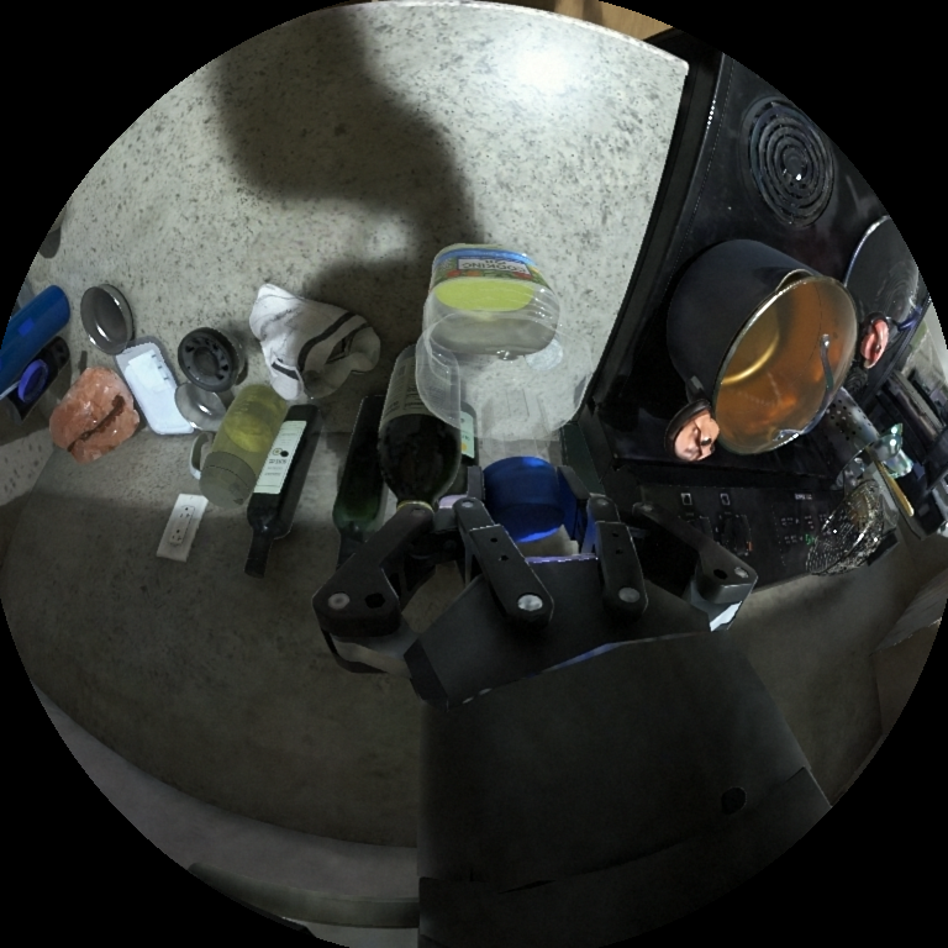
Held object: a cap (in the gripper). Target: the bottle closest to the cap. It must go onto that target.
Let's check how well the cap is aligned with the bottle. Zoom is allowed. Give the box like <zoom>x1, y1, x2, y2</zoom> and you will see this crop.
<zoom>430, 360, 620, 550</zoom>
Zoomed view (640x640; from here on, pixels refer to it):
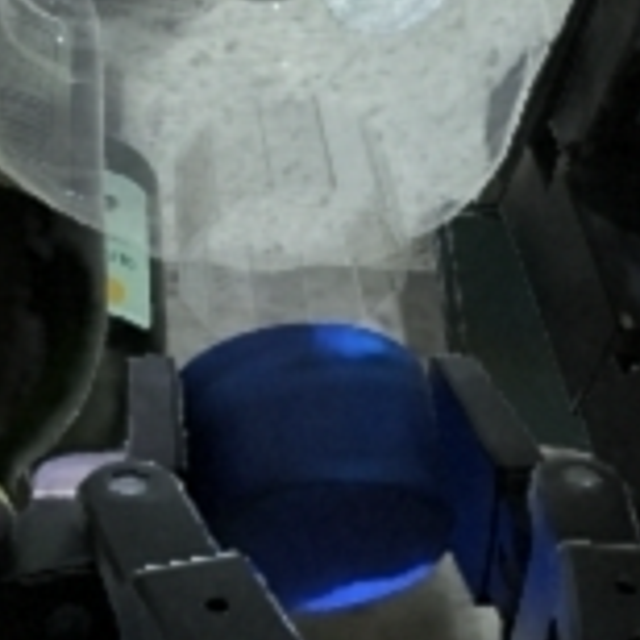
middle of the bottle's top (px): (295, 272)
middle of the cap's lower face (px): (294, 402)
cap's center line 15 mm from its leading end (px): (304, 486)
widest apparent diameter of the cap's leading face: 270 px
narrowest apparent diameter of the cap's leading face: 151 px
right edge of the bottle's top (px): (412, 254)
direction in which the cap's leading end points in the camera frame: [-0.03, -0.81, 0.58]
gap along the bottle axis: 0.0146 m
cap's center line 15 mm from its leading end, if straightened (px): (305, 484)
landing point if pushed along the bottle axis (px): (284, 330)
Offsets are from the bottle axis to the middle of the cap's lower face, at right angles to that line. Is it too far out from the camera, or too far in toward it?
Too far out from the camera, 13.4 mm.
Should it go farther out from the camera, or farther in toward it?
Farther in toward the camera, 13.4 mm.
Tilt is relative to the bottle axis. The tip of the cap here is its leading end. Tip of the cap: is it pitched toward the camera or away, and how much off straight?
Toward, 2°
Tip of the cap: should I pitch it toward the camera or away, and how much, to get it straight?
Away, 2°
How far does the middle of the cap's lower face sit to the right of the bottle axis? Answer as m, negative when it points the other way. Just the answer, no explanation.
-0.0031
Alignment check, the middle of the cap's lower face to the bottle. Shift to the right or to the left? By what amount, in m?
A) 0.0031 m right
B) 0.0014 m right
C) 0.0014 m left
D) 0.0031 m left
A
